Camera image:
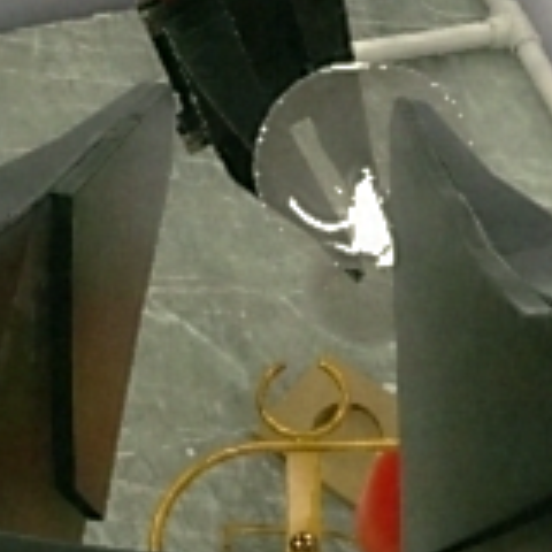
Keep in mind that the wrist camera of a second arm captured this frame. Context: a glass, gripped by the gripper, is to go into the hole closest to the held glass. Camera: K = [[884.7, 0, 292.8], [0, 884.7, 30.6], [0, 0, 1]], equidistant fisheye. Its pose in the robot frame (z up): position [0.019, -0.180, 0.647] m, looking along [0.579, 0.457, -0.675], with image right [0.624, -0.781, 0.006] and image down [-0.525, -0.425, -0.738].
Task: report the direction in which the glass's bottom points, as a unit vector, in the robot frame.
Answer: [0.29, 0.13, -0.95]
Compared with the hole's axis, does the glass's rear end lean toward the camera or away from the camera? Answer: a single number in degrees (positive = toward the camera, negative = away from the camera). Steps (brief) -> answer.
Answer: If it were straight, the glass would be seen about 30° from end-on
It's seen about 11° from end-on
Its rear end leans 30 - 11 = 19° toward the camera, so its bottom points away from the camera
So: 19
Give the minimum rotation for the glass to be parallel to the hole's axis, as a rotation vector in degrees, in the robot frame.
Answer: [-8, 17, 0]
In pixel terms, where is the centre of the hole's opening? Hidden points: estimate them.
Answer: (345, 433)
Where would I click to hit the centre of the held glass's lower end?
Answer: (365, 307)
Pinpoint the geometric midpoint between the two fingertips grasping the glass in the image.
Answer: (379, 256)
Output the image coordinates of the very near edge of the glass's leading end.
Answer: (359, 352)
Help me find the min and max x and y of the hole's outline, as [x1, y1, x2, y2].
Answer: [310, 401, 381, 466]
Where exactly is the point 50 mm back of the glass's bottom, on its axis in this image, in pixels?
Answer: (366, 286)
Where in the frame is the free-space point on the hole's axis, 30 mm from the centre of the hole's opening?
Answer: (348, 418)
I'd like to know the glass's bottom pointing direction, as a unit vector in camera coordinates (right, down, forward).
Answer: [0.07, 0.49, 0.87]
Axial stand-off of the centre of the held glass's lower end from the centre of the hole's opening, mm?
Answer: Unclear at this size: about 179 to 248 mm. A closer look would settle it.
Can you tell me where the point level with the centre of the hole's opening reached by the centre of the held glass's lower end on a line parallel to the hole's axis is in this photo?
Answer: (343, 450)
